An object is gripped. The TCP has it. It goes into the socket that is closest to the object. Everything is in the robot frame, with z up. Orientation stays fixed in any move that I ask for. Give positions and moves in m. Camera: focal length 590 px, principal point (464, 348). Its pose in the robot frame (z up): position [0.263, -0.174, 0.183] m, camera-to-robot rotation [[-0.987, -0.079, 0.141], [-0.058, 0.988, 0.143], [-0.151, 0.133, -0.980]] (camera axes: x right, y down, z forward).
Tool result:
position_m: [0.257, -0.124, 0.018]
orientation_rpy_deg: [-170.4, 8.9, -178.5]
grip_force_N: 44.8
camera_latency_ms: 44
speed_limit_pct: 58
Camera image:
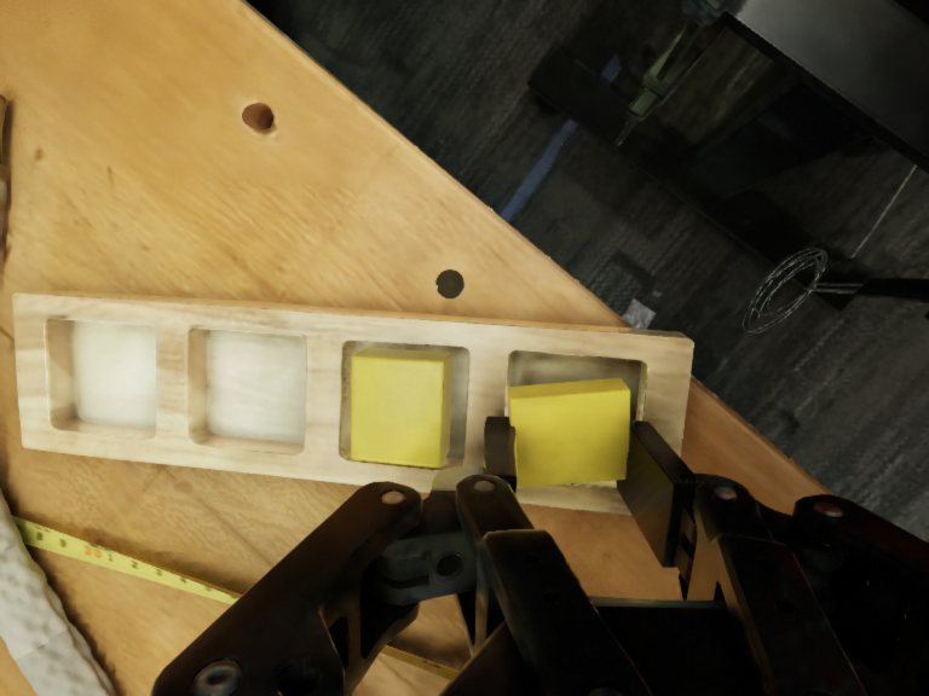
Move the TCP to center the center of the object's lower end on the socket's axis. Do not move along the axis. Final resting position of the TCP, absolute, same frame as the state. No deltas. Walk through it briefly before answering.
Now at [0.257, -0.124, 0.018]
Move by [-0.002, -0.001, 0.000]
x: 0.257 - 0.002 = 0.255
y: -0.124 - 0.001 = -0.125
z: 0.018 + 0.000 = 0.018
Final answer: [0.255, -0.125, 0.018]
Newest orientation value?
[-170.4, 8.9, -178.5]
